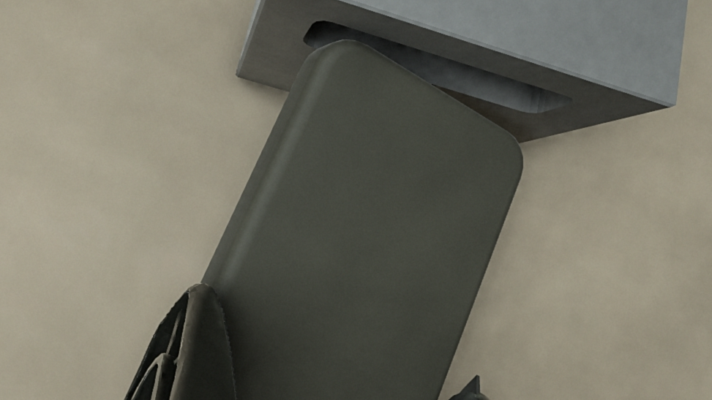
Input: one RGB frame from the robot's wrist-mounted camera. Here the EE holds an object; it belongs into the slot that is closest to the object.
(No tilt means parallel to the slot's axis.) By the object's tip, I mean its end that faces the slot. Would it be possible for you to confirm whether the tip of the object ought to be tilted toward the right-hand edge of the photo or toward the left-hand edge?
It ought to be tilted toward the left-hand edge.
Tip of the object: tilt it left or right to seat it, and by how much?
Left by 10.5°
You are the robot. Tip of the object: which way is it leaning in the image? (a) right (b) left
a
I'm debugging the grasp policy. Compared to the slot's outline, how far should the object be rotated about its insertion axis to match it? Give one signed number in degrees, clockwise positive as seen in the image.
-11.5°
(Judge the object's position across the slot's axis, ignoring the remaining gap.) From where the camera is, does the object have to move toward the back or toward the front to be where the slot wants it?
front
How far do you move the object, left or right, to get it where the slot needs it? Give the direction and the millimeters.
1 mm right
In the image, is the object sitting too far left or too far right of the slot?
Left
